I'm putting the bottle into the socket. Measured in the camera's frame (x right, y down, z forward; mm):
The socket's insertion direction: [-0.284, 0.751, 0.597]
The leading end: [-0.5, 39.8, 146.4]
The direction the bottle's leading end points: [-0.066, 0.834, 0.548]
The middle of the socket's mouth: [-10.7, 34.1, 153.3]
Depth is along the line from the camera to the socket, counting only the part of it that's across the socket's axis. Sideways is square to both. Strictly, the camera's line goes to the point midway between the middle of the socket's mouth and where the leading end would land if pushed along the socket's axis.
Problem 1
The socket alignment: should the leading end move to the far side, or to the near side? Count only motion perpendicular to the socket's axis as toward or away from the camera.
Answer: far side
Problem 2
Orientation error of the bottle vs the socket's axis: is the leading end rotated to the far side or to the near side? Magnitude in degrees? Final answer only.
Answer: 1° to the near side
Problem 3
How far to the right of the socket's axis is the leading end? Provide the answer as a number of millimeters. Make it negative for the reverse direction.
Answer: 12
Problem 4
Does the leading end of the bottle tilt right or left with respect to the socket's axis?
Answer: right
